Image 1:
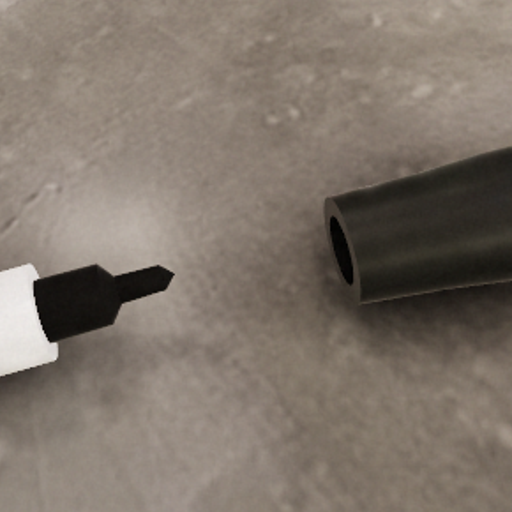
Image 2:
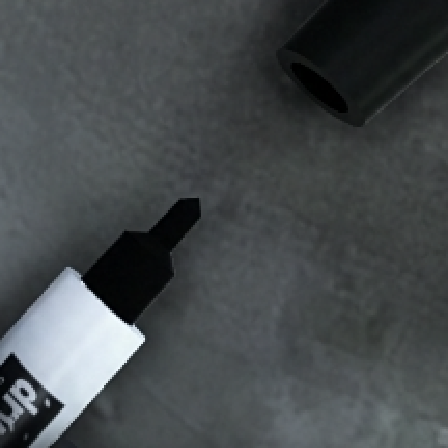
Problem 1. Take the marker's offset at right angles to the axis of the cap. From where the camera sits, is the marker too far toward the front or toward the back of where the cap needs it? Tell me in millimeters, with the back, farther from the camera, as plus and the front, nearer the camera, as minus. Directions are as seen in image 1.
-1.2 mm
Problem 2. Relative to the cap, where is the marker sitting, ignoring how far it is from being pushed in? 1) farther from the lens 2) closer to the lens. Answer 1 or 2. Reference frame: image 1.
2
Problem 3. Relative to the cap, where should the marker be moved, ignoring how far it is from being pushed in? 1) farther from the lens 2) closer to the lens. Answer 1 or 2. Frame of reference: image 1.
1
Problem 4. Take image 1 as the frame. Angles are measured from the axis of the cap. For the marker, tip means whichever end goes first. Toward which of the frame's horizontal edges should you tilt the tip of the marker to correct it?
Toward the bottom edge
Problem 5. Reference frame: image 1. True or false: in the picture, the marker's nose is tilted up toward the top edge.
True
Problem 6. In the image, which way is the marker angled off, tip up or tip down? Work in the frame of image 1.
Tip up
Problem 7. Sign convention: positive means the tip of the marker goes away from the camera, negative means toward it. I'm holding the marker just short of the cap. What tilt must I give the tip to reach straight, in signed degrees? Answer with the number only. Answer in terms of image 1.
-3
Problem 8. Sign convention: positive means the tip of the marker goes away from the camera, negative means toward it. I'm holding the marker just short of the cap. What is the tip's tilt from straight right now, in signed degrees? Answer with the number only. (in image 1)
3
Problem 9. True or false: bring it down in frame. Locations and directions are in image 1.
True
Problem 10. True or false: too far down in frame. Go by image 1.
False
